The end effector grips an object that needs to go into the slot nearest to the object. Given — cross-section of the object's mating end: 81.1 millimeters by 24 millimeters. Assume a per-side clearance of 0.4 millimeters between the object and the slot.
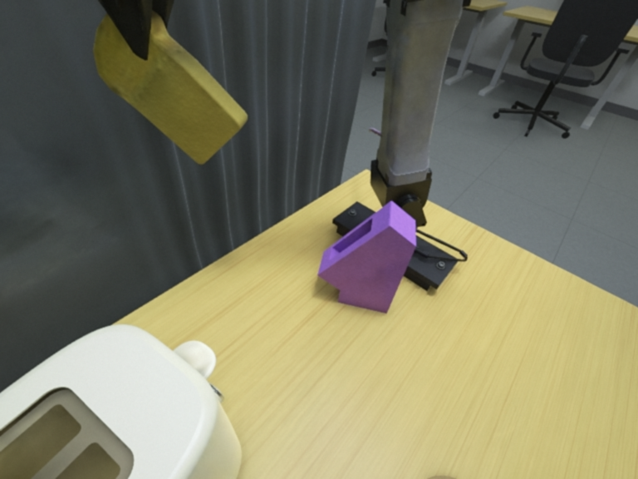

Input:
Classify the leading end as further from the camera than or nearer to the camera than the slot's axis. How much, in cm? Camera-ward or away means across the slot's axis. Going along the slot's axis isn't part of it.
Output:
Hard to tell from this view: probably between 1.4 cm nearer and 0.0 cm. A closer look or another angle would help.
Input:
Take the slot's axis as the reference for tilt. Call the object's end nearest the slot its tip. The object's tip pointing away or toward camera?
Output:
away
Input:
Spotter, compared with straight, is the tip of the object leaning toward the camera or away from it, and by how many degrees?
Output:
Away from the camera, 8°
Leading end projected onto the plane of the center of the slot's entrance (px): (353, 237)
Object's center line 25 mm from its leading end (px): (206, 125)
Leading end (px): (224, 143)
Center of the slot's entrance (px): (349, 240)
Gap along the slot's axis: 19.1 cm
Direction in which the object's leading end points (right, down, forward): [0.65, 0.62, 0.45]
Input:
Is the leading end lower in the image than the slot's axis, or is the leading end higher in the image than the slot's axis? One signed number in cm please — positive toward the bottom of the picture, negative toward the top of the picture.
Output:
-0.5
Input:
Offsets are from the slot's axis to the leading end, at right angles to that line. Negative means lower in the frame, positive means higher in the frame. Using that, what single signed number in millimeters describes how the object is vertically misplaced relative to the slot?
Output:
+5 mm
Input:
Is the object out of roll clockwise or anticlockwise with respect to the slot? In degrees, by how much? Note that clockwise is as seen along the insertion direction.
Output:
0°
